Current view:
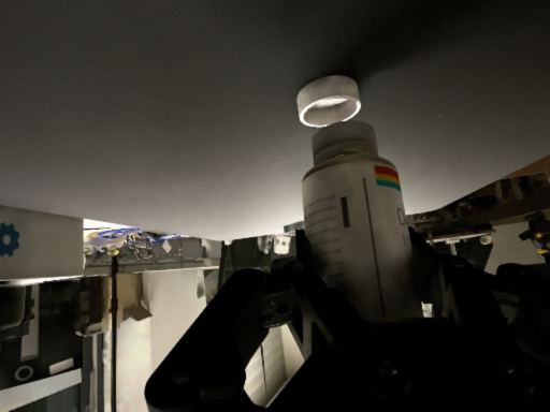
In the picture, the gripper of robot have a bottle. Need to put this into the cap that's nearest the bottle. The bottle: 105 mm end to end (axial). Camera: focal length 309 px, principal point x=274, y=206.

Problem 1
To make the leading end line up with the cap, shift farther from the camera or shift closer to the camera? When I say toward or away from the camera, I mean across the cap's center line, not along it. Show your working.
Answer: Leading end at x=342, y=138, cap at x=329, y=113
Gap along the axis ≈ 27.1 mm
Pushed straight in, it lands at x=335, y=94
Its miss has a component of 16.5 px closer to the camera
Scale that way ≈ 0.78 px/mm
Offset = 16.5 / 0.78 = 21.2 mm
Final answer: Farther

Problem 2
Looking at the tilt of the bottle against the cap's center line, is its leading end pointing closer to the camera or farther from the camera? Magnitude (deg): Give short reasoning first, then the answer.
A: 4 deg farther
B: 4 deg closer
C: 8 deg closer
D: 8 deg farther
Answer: If it were straight, the bottle would be seen about 69° from end-on
It's seen about 61° from end-on
Its back end leans 69 - 61 = 8° closer to the camera, so its leading end points farther from the camera
Final answer: D

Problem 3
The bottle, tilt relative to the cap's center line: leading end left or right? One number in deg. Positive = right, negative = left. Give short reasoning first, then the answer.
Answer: Leading end at x=342, y=138
50 mm back along its center line: x=353, y=223
If it were straight, that would be at x=358, y=225
The difference has a component of 4.2 px left
At about 1.97 px/mm, that's 4.2 / 1.97 = 2.1 mm
Its back end leans asin(2.1 / 50) = 2° that way, so its leading end points right
Final answer: +2
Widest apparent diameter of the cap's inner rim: 55 px
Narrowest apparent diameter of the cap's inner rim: 25 px
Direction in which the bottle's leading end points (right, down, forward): [-0.05, -0.95, 0.31]
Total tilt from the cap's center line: 8 deg
